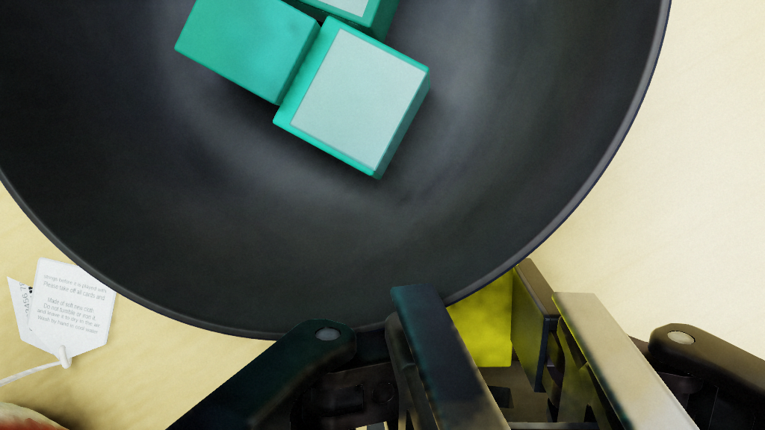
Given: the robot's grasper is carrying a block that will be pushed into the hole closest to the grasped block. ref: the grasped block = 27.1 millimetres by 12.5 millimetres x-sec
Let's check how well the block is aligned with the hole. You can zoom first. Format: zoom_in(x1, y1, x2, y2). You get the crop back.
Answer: zoom_in(380, 220, 590, 430)
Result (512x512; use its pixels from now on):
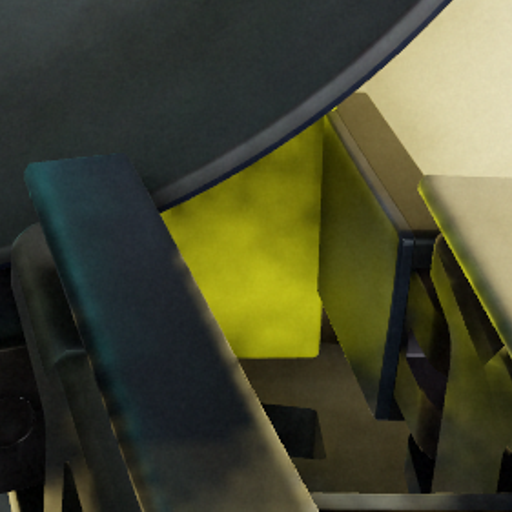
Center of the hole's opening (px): x=192, y=419
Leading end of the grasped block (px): x=196, y=341
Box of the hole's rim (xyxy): [59, 383, 326, 460]
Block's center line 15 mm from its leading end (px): x=204, y=221
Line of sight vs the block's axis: 70°
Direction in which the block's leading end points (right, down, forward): [-0.05, 0.99, 0.10]
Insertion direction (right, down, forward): [-0.05, 1.00, 0.08]
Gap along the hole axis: 7.4 mm
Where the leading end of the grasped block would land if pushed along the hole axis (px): x=192, y=401
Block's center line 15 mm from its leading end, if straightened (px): x=204, y=221

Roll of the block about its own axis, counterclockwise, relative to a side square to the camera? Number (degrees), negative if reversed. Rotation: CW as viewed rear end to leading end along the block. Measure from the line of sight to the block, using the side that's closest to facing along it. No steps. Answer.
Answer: 18

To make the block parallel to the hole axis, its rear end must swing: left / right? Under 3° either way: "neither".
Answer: neither

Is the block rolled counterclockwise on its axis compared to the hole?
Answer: Yes

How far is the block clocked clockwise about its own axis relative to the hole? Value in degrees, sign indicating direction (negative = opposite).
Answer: -17

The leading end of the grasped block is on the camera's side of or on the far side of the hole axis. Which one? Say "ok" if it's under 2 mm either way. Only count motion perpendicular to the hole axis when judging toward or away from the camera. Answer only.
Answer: Far side

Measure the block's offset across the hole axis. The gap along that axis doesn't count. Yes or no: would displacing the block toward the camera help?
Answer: Yes

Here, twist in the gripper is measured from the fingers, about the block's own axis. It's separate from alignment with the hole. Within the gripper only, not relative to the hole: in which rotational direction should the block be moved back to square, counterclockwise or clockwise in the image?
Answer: Clockwise

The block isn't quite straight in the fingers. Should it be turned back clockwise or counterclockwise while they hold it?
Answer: It should be turned back clockwise, 7 degrees.
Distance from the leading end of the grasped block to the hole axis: 6.0 mm
